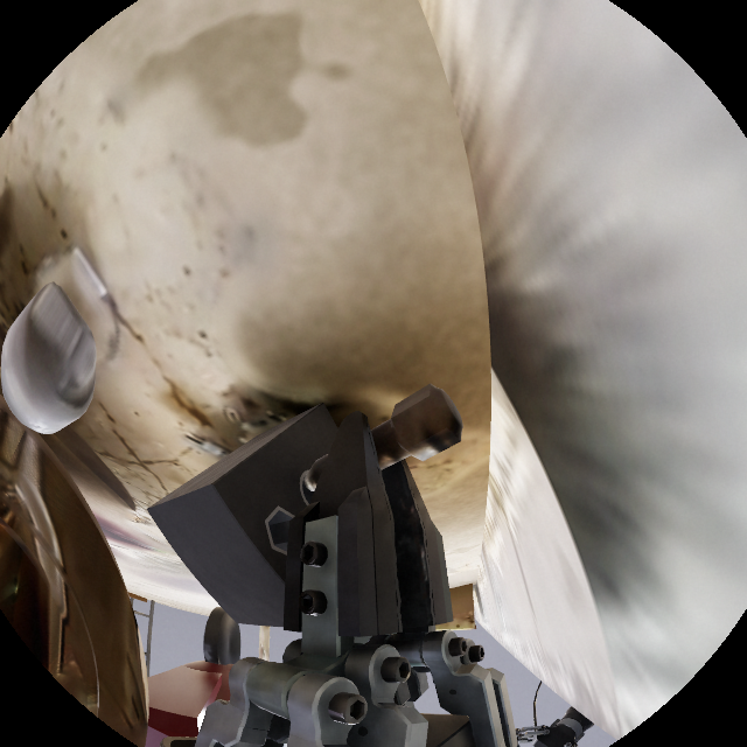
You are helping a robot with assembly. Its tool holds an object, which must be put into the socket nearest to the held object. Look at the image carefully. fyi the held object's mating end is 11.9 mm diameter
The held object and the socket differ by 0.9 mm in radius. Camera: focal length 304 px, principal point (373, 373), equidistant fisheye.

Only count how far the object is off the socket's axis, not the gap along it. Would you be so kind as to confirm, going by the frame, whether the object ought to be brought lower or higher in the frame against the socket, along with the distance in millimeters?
Lower, 3.2 mm
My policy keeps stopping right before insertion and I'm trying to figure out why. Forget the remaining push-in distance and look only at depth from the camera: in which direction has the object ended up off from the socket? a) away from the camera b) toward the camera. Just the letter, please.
b
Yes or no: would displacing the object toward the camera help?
No
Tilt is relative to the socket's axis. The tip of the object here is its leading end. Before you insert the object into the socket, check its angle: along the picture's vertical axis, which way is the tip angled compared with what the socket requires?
Down
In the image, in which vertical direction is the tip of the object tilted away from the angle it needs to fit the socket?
Down
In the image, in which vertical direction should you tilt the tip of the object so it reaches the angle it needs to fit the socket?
Up
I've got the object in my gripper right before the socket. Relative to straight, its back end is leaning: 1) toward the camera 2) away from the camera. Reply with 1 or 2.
1
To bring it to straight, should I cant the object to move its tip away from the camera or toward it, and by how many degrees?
Tip toward the camera, 5.1°
